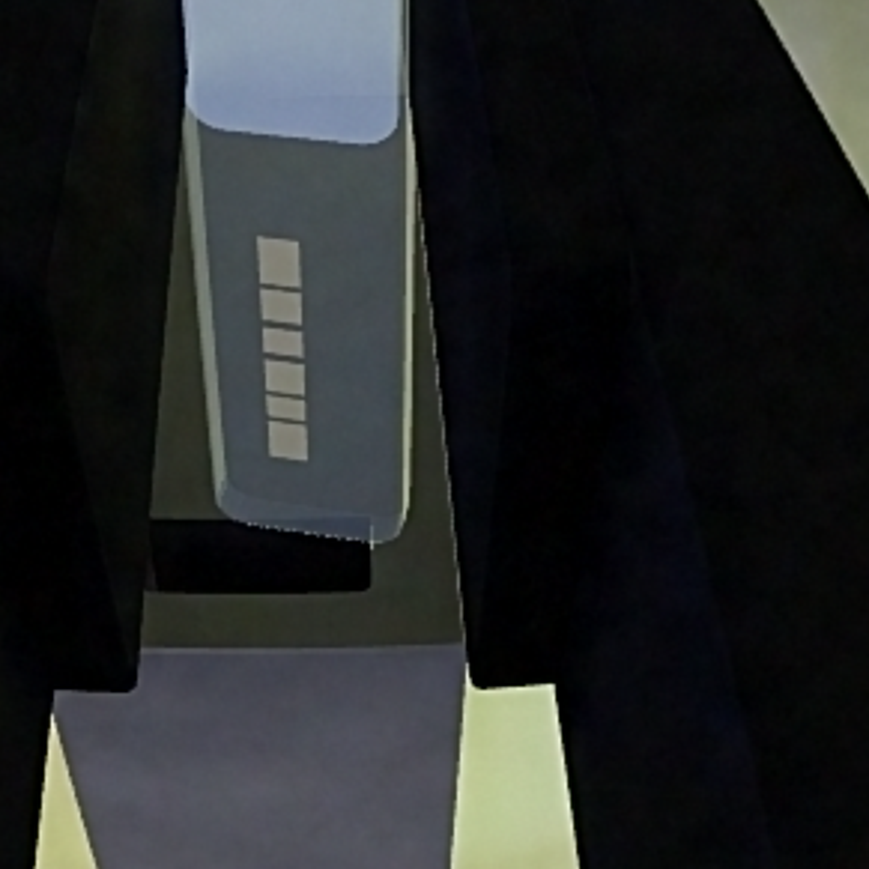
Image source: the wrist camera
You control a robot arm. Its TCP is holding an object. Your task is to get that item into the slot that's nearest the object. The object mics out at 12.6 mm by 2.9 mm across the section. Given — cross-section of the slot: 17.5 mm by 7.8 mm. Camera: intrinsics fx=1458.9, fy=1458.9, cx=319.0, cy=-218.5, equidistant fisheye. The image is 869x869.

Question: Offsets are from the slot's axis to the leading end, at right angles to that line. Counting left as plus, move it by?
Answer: 4.1 mm
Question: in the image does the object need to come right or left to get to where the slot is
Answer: left
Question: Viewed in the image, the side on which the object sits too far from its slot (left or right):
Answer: Right
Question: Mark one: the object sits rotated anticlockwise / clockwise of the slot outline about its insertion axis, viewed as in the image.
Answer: clockwise
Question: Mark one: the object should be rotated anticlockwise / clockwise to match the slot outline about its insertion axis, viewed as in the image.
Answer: anticlockwise
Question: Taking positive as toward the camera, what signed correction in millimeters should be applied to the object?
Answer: -7.5 mm
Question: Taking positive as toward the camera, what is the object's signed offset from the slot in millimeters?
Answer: +7.5 mm
